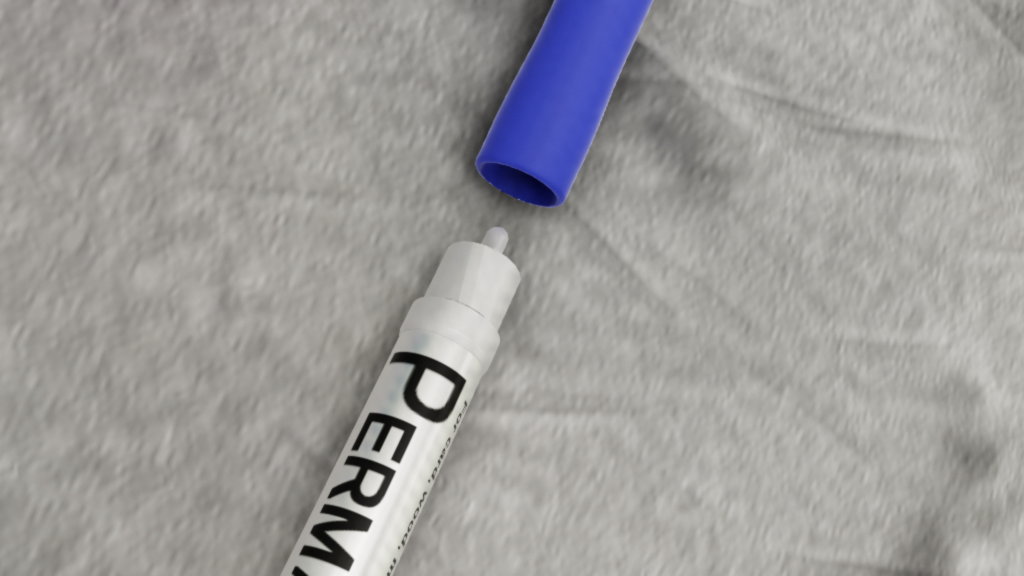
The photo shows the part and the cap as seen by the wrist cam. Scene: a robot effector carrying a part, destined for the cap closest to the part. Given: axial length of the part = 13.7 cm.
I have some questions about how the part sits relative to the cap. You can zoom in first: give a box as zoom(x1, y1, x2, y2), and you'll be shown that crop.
zoom(310, 60, 740, 490)
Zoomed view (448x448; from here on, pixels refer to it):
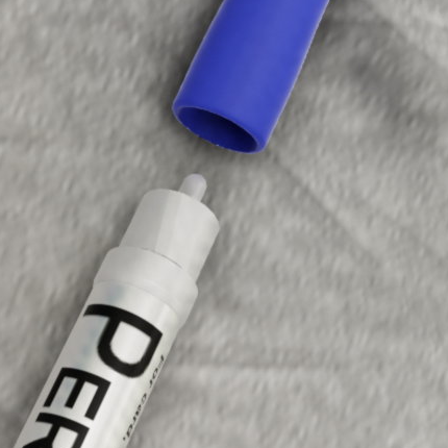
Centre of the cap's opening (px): [217, 129]
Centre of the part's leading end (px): [199, 176]
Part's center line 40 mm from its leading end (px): [96, 393]
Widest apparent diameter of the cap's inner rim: 88 px
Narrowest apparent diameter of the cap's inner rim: 28 px
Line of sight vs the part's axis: 59°
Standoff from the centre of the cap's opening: 9 mm
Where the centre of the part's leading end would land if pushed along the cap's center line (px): [222, 126]

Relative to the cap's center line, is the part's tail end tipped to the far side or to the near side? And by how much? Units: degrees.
Near side, 15°

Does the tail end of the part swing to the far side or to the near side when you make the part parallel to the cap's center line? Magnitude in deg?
Far side, 15°

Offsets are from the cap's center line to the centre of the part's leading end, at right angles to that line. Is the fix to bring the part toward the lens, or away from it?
Away from the lens, 3 mm.

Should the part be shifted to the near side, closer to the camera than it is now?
No

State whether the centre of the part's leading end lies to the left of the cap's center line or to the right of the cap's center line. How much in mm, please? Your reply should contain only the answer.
0 mm
